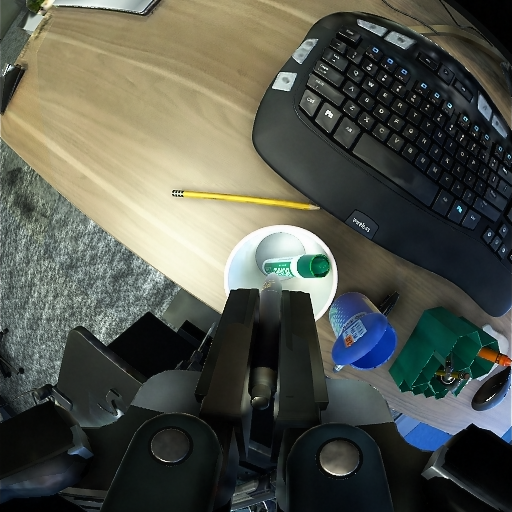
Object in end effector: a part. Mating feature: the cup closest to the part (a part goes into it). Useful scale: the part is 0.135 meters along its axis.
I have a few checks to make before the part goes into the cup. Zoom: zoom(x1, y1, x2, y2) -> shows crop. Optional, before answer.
zoom(160, 180, 370, 390)
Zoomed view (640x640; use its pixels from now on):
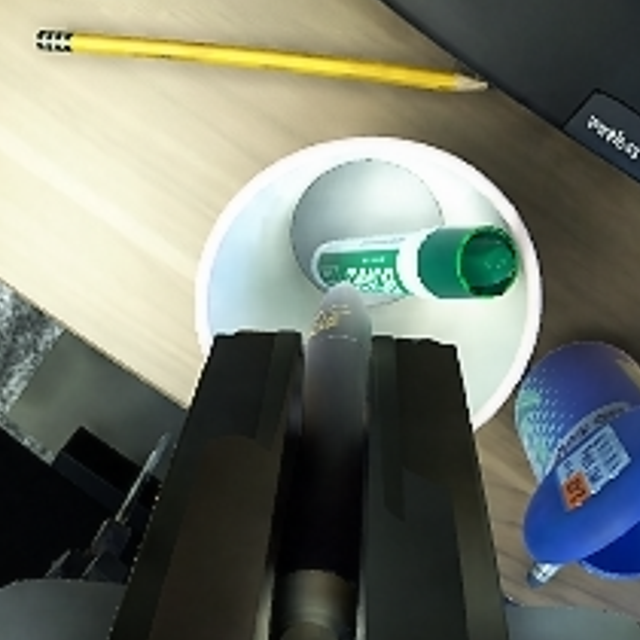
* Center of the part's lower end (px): (345, 293)
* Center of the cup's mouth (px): (368, 312)
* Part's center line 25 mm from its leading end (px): (343, 313)
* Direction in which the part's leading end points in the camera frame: [0.08, -0.08, 0.99]
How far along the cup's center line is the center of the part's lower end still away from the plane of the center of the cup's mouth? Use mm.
Unclear from this far: roughly 14 to 35 mm. A closer look would settle it.
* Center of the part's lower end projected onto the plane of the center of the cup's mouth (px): (347, 265)
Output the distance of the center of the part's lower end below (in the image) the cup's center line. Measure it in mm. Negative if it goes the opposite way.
-12
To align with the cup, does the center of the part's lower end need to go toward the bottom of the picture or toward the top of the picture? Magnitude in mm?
12 mm down
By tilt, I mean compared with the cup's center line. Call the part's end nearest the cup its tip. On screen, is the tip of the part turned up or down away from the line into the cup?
down
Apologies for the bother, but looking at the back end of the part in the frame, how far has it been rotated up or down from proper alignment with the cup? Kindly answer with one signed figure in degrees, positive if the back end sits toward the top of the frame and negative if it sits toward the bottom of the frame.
+6.4°
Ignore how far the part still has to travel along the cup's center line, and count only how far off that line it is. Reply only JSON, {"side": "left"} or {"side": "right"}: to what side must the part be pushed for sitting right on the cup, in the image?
{"side": "right"}
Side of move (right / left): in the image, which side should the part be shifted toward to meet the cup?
Right
